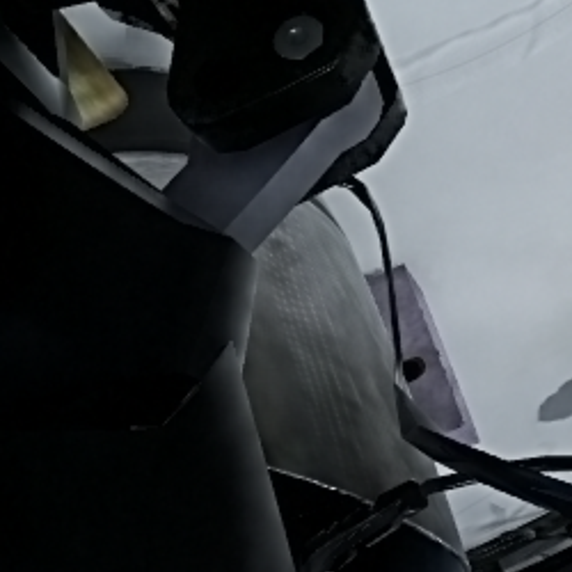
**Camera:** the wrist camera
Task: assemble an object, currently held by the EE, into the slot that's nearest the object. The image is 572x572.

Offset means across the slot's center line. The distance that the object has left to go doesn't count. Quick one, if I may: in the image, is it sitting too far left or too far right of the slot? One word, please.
left
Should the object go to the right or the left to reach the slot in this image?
The right
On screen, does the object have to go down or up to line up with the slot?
Down
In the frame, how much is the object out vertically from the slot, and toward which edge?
11.5 mm, toward the top edge
